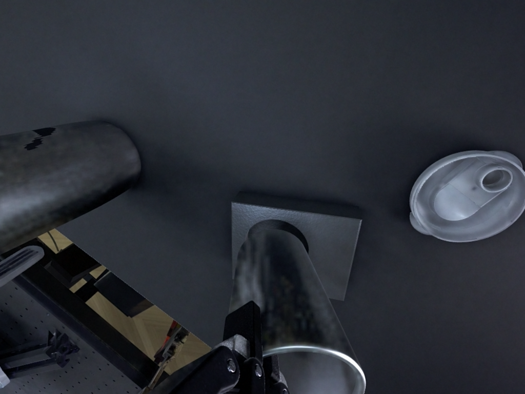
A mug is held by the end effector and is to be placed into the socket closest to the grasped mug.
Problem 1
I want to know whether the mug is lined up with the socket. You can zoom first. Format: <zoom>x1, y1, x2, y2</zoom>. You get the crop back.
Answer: <zoom>90, 144, 340, 394</zoom>
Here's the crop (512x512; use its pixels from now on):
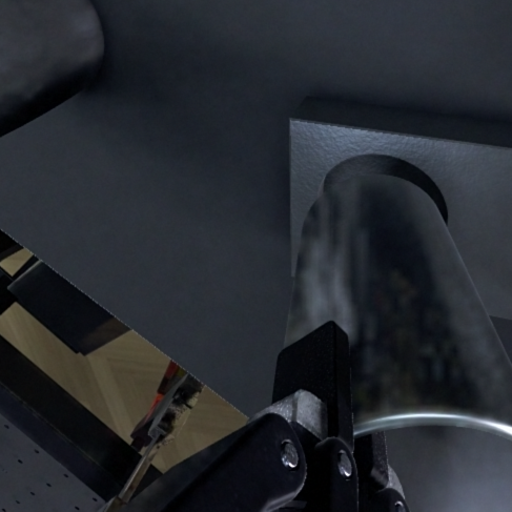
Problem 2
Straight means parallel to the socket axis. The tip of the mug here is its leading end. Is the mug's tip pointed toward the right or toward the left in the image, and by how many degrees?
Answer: Toward the left, 16°
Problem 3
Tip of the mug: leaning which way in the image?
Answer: Left
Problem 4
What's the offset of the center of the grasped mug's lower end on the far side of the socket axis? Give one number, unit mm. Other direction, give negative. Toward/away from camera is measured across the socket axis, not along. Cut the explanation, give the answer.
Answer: -5
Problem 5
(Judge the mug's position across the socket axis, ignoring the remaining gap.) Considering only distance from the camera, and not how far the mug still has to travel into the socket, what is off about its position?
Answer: It is too close to the camera
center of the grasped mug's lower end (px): [371, 232]
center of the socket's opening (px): [380, 212]
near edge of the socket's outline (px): [398, 157]
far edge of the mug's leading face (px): [356, 284]
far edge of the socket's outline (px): [364, 262]
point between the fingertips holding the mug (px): [326, 356]
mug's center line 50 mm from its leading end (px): [383, 310]
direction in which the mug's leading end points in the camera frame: [-0.06, -0.42, 0.91]
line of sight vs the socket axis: 36°
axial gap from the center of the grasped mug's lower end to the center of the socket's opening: 24 mm
